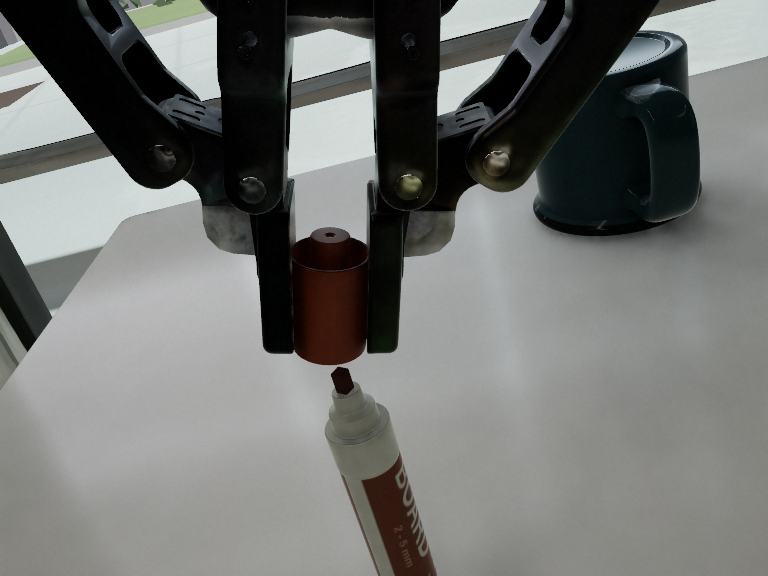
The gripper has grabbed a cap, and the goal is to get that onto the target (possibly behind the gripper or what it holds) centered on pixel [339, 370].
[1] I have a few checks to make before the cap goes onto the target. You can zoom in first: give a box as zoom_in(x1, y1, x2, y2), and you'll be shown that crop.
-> zoom_in(230, 240, 400, 410)
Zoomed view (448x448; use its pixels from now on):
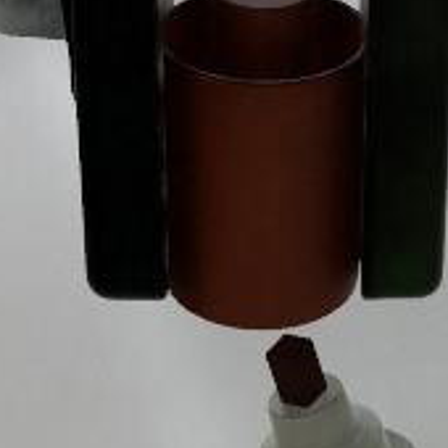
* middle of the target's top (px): (287, 345)
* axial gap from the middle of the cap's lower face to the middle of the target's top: 8 mm

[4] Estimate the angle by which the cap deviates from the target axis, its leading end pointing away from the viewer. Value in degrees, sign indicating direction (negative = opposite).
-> 4

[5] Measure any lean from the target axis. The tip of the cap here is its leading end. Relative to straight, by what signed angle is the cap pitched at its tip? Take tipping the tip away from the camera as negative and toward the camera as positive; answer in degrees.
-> -4°
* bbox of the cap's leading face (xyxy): [164, 224, 358, 332]
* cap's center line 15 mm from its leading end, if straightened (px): (216, 142)
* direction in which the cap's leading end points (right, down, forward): [-0.04, 0.87, 0.49]
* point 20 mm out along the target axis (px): (229, 171)

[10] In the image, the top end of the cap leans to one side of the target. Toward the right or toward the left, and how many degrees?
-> Toward the right, 16°

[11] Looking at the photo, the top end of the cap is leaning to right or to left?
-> right
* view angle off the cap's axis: 56 degrees
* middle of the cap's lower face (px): (261, 276)
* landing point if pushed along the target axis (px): (285, 347)
